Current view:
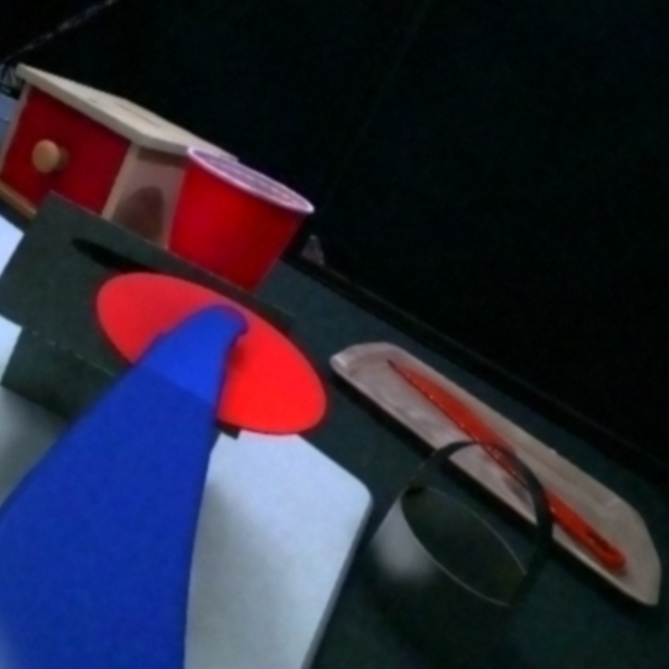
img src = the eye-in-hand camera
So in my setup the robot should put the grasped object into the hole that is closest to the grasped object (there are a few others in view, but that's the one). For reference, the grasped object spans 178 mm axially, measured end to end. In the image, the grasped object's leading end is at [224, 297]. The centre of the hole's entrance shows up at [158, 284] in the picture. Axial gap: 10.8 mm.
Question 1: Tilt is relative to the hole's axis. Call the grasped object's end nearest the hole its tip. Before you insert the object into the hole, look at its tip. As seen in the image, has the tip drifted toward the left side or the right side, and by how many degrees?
The right side, 5 degrees
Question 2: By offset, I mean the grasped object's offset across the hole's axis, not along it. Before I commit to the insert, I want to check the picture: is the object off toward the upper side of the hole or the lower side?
It's off toward the lower side in the picture.
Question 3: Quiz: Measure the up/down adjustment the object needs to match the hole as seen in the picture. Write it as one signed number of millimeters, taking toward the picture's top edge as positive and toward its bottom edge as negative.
+4 mm
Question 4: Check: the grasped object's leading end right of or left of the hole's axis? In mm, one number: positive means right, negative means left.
+21
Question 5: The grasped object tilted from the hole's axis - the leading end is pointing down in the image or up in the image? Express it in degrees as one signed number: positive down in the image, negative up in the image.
-20
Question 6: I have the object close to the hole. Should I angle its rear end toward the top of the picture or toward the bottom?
Top
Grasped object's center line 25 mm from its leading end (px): [216, 332]
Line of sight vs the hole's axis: 7°
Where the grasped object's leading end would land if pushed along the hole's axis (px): [224, 296]
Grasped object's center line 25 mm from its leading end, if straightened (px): [224, 298]
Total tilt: 21°
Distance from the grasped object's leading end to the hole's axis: 22 mm
